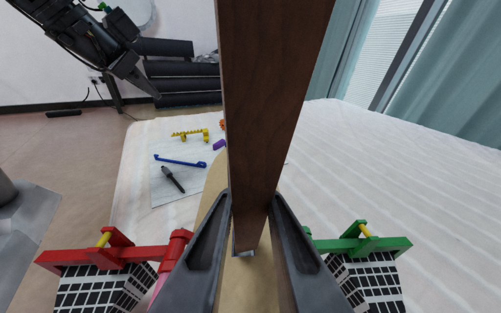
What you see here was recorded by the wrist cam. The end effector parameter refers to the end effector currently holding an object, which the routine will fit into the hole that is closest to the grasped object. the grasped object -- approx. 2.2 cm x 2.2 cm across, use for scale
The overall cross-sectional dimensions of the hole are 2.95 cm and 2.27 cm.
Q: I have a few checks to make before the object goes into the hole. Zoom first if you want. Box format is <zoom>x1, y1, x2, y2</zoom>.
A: <zoom>190, 180, 290, 280</zoom>
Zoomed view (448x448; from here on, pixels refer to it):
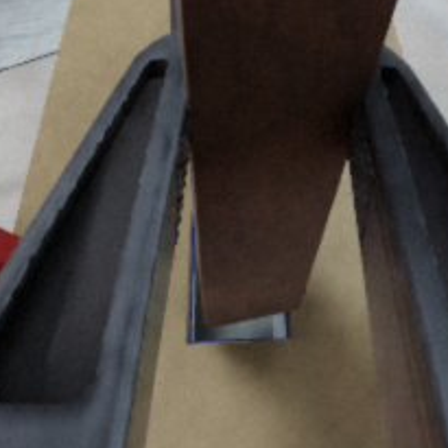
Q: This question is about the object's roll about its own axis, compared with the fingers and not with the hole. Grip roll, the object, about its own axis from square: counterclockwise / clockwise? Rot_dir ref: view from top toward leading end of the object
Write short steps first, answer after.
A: Across its leading end, its midline runs from (200, 278) to (288, 260)
Square in the fingers, that would run from (199, 267) to (289, 270)
So it's rolled about 12° counterclockwise
=> counterclockwise
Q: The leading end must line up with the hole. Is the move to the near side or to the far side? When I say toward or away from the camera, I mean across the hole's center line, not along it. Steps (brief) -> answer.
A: Leading end at (244, 269), hole at (238, 271)
Gap along the axis ≈ 8.4 mm
Pushed straight in, it lands at (243, 286)
Its miss has a component of 14.0 px to the near side
Scale that way ≈ 4.14 px/mm
Offset = 14.0 / 4.14 = 3.4 mm
=> far side
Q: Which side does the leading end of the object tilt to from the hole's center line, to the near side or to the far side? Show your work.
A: If it were straight, the object would be seen about 26° from end-on
It's seen about 15° from end-on
Its top leans 26 - 15 = 11° to the near side, so its leading end points to the far side
=> far side
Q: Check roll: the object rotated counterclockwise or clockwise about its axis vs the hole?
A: counterclockwise
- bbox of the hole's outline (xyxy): [187, 211, 291, 343]
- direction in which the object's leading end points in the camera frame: [-0.05, 0.69, 0.72]
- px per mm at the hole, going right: 4.0
